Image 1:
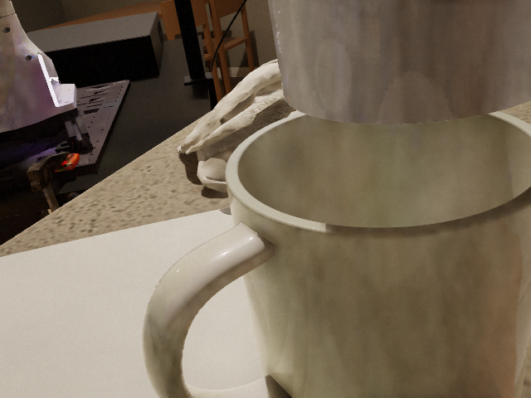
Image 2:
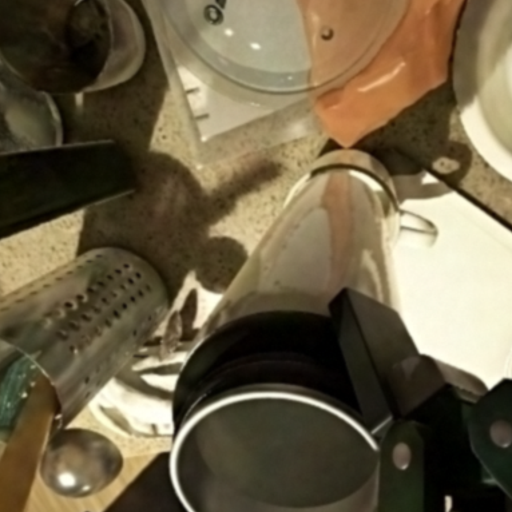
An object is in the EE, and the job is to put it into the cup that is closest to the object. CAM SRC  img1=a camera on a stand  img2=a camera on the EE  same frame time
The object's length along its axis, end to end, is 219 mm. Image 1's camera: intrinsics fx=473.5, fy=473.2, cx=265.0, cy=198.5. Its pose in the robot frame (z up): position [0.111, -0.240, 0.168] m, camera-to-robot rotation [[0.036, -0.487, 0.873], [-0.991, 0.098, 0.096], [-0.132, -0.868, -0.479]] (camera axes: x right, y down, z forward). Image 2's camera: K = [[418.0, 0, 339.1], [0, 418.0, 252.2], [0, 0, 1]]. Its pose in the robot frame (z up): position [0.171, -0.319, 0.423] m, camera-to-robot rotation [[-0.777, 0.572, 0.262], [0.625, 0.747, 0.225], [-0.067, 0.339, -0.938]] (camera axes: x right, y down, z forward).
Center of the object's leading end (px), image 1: [411, 76]
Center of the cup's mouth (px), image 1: [379, 148]
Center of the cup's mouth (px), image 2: [340, 223]
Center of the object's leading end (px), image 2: [336, 219]
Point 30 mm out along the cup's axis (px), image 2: [337, 235]
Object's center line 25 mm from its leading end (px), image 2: [333, 230]
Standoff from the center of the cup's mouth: 21.7 mm
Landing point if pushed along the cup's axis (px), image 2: [338, 212]
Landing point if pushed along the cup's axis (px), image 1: [410, 151]

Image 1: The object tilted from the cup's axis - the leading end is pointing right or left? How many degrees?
1 deg right

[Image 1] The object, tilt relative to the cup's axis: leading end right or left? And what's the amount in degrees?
1 deg right

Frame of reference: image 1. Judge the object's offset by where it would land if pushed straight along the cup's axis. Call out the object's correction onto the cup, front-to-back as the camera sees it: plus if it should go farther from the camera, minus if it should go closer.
+2.5 mm

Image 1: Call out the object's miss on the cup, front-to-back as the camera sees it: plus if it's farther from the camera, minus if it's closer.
-2.5 mm
